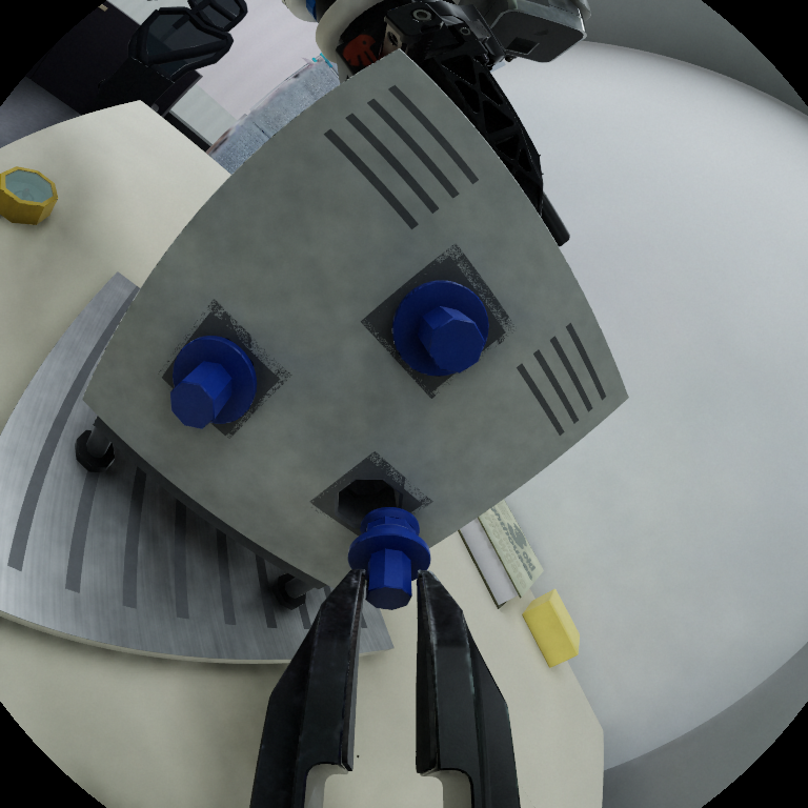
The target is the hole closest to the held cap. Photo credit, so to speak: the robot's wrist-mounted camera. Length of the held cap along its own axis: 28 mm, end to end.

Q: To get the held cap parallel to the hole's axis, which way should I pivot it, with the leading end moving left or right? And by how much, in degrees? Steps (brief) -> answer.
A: Leading end at (390, 524)
20 mm back along its center line: (388, 574)
If it were straight, that would be at (397, 575)
The difference has a component of 8.5 px left
At about 3.75 px/mm, that's 8.5 / 3.75 = 2.3 mm
Its rear end leans asin(2.3 / 20) = 7° that way, so its leading end points right
Answer: left, 7°
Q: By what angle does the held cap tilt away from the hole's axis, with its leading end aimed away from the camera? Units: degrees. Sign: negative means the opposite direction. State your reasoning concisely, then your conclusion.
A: Leading end at (390, 524)
20 mm back along its center line: (388, 574)
If it were straight, that would be at (397, 575)
The difference has a component of 1.4 px towards the camera
At about 2.08 px/mm, that's 1.4 / 2.08 = 0.7 mm
Its rear end leans asin(0.7 / 20) = 2° that way, so its leading end points away from the camera
Answer: 2
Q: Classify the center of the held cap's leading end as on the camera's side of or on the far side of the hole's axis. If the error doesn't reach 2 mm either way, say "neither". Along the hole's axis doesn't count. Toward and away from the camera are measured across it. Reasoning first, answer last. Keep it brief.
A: Leading end at (390, 524), hole at (368, 504)
Gap along the axis ≈ 3.3 mm
Pushed straight in, it lands at (388, 516)
Its miss has a component of 13.7 px away from the camera
Scale that way ≈ 2.29 px/mm
Offset = 13.7 / 2.29 = 6.0 mm
Answer: far side
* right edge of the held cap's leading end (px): (417, 523)
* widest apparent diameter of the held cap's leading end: 55 px
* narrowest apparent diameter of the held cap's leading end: 39 px
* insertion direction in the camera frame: [-0.13, -0.44, 0.89]
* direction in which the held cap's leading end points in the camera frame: [-0.02, -0.41, 0.91]
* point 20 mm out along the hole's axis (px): (371, 555)
